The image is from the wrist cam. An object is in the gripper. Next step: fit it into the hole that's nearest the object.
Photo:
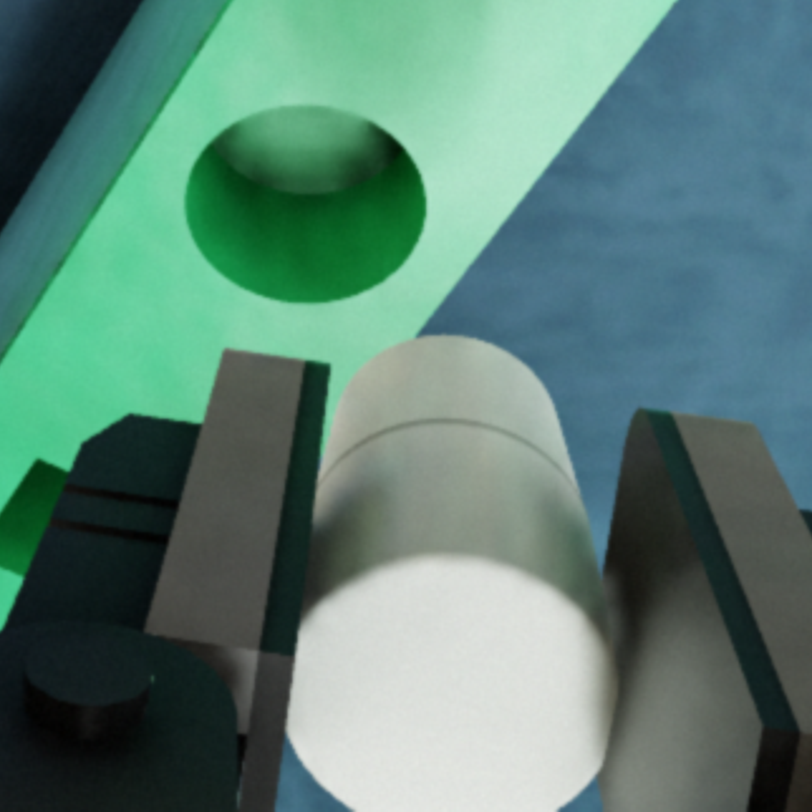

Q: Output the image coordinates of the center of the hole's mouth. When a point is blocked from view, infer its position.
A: (305, 207)

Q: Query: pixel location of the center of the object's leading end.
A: (445, 431)

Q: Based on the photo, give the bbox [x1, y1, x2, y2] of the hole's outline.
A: [184, 104, 426, 303]

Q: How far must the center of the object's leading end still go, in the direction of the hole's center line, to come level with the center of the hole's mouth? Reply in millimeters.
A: 32.4 mm

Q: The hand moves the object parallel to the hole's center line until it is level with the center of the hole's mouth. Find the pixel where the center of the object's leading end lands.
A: (427, 184)

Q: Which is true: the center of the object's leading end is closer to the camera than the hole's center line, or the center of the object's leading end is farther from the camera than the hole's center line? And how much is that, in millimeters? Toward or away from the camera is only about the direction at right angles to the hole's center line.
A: closer, 2.3 mm

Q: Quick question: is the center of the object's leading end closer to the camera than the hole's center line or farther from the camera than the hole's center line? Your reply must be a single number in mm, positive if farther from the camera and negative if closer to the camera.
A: -2.3

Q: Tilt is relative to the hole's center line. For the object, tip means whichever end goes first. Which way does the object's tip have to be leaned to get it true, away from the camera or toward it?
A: Toward

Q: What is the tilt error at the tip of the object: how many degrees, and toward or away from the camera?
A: 10.3° away from the camera

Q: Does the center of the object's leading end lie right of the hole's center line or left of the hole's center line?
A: right

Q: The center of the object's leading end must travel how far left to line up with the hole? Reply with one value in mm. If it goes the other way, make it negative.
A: 11.1

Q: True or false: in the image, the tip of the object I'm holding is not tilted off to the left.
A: True

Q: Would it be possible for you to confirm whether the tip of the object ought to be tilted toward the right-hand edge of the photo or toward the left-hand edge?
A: It ought to be tilted toward the left-hand edge.
